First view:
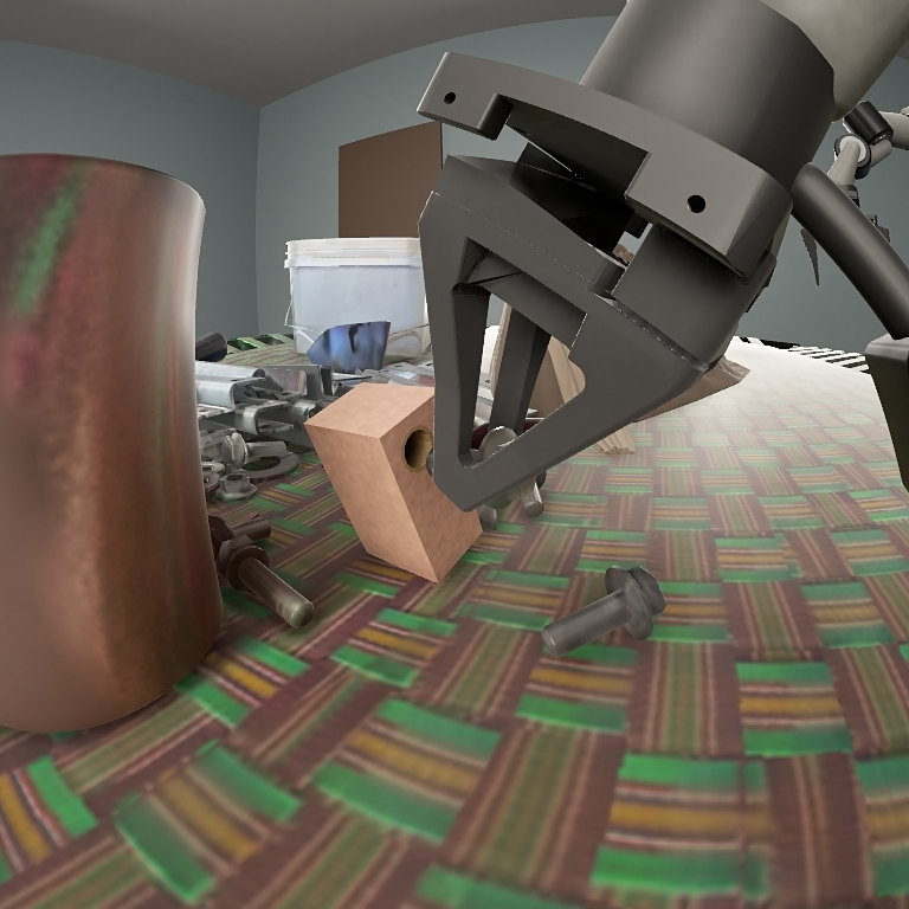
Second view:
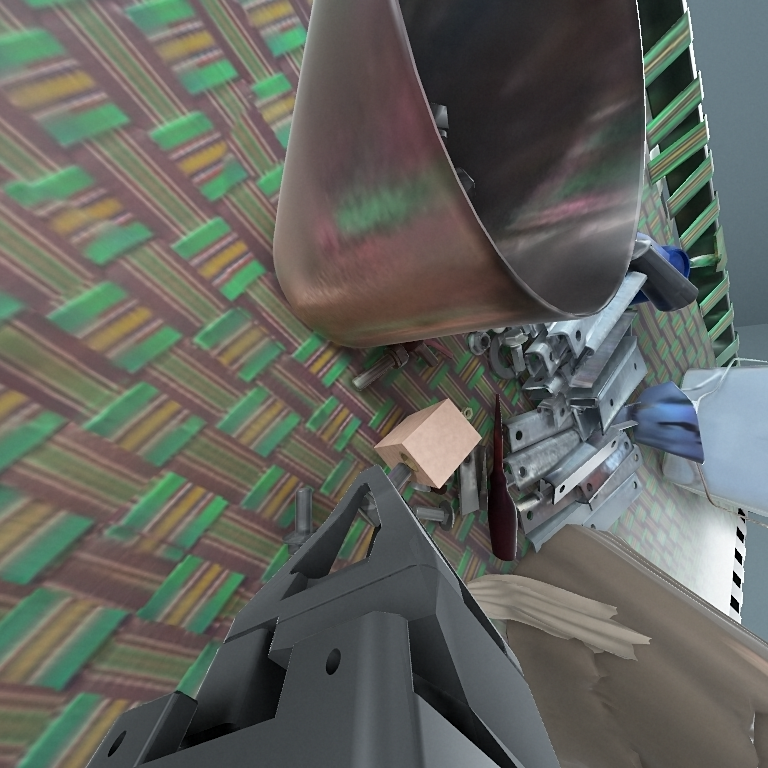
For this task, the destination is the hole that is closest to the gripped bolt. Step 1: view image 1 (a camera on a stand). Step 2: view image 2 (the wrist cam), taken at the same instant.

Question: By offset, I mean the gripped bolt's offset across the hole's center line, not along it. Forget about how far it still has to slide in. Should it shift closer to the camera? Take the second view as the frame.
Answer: Yes

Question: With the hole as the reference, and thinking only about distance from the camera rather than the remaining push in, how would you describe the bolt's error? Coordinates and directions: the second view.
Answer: Further from the camera than the target

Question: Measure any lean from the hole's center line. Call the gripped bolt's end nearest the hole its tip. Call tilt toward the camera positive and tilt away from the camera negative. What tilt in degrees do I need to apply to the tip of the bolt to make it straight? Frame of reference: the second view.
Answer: +4°

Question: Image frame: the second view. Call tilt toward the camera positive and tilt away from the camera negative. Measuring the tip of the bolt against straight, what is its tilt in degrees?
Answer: -4°

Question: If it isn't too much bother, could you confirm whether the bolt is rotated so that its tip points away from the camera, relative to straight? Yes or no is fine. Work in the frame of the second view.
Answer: Yes

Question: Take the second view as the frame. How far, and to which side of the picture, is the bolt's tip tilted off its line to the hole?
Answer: 3° to the left

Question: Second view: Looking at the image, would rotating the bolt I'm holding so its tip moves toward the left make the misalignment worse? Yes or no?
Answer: Yes
